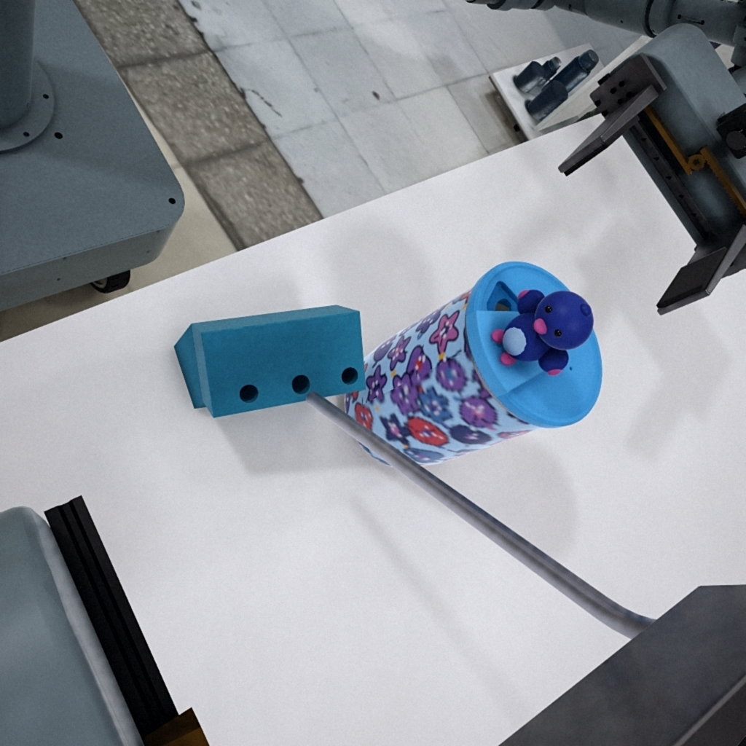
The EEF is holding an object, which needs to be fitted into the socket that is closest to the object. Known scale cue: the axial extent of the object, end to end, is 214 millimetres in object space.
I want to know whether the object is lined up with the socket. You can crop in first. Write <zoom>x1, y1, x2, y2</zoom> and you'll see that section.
<zoom>250, 350, 350, 450</zoom>
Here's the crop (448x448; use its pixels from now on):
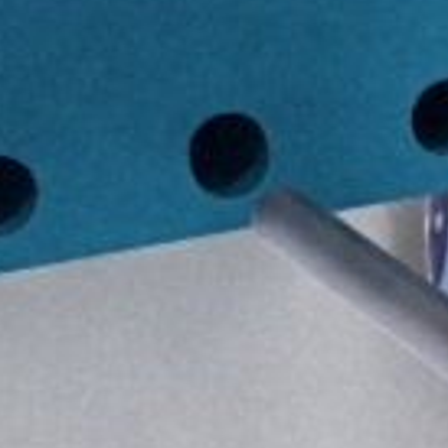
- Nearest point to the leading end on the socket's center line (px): (304, 210)
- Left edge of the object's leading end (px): (249, 218)
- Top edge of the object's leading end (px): (278, 183)
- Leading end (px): (277, 213)
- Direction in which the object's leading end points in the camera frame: [-0.57, -0.29, 0.77]
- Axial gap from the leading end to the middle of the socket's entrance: 25 mm

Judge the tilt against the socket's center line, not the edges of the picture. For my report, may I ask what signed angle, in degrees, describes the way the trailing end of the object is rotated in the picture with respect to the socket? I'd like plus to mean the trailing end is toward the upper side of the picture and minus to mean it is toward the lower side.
-7.1°

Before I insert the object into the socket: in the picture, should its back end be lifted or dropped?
Lifted
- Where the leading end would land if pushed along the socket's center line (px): (203, 158)
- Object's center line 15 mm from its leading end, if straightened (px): (328, 251)
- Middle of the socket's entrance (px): (229, 155)

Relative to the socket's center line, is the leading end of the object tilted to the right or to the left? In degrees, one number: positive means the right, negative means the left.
-11.5
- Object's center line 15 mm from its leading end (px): (358, 266)
